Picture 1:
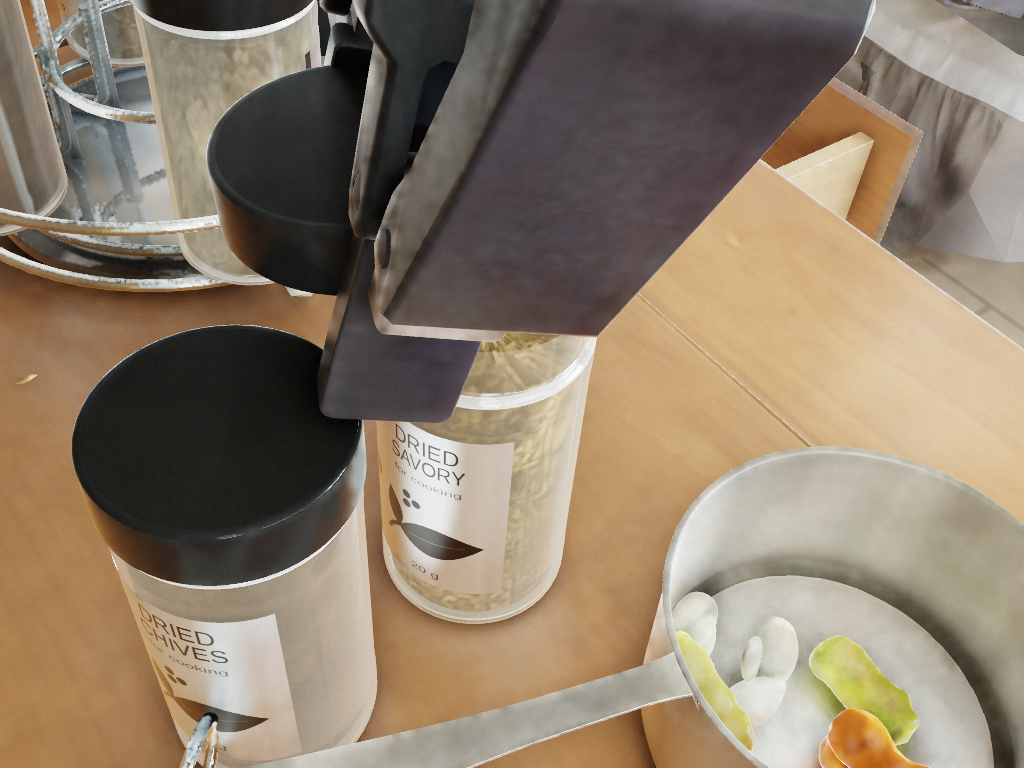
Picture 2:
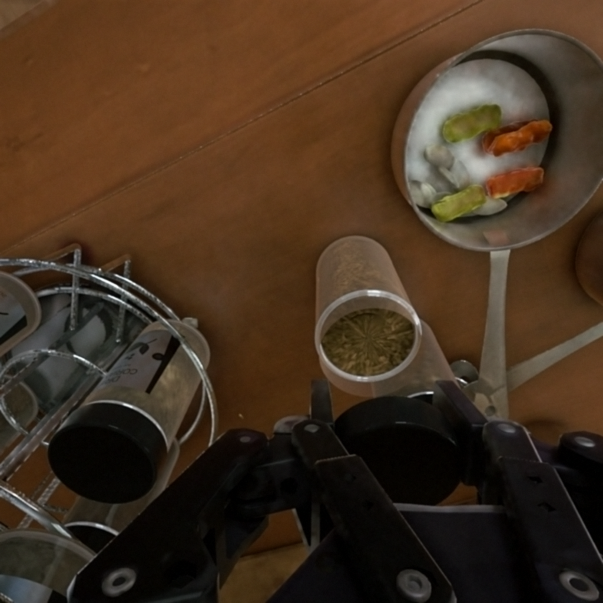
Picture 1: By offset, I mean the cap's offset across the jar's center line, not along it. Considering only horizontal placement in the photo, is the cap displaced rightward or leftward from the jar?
It's displaced leftward.

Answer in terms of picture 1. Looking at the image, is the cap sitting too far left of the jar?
Yes

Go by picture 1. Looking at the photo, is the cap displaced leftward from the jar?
Yes

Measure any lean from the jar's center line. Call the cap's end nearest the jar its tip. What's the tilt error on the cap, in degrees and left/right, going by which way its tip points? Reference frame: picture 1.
2.6° right

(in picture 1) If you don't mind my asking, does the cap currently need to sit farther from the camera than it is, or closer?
farther

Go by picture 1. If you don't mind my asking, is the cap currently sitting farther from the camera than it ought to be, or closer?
closer

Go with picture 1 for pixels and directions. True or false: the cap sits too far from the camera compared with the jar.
False
